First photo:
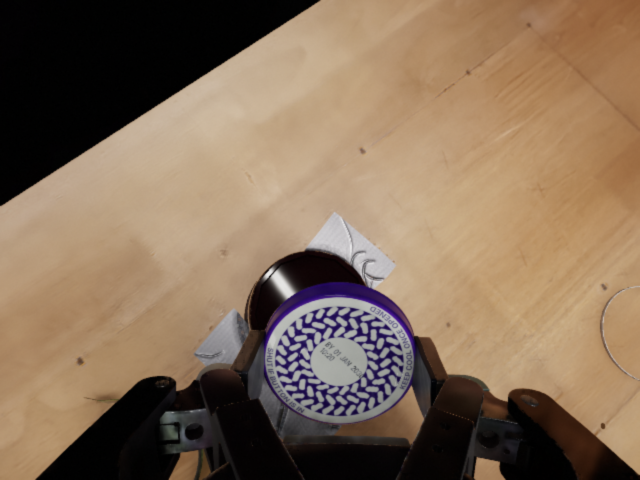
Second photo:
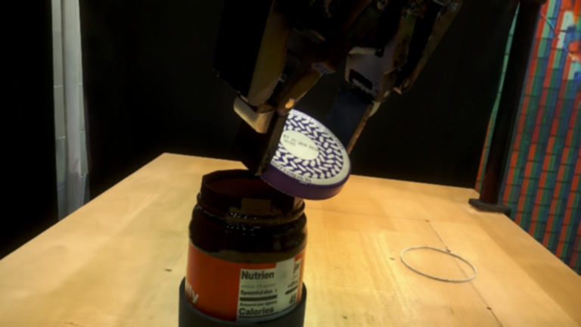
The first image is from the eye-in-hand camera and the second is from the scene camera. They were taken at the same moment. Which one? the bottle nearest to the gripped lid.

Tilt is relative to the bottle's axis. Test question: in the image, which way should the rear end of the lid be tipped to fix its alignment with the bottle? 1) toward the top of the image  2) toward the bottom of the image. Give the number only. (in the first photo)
1
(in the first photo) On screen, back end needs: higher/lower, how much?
Higher, 32°
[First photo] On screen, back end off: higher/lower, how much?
Lower, 32°
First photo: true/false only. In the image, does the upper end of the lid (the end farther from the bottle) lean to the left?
true
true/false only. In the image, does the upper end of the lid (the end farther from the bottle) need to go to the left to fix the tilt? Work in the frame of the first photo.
false
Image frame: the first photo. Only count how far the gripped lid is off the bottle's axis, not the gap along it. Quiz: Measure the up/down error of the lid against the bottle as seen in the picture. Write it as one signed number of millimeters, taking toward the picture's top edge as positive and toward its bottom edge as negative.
-18.3 mm
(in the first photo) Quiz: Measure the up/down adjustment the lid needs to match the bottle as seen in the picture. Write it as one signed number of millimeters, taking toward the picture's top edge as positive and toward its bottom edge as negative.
+18.3 mm
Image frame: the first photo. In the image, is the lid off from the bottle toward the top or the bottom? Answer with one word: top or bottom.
bottom
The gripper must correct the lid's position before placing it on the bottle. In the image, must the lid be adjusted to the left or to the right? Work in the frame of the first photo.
To the left
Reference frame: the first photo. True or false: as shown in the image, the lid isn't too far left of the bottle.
True
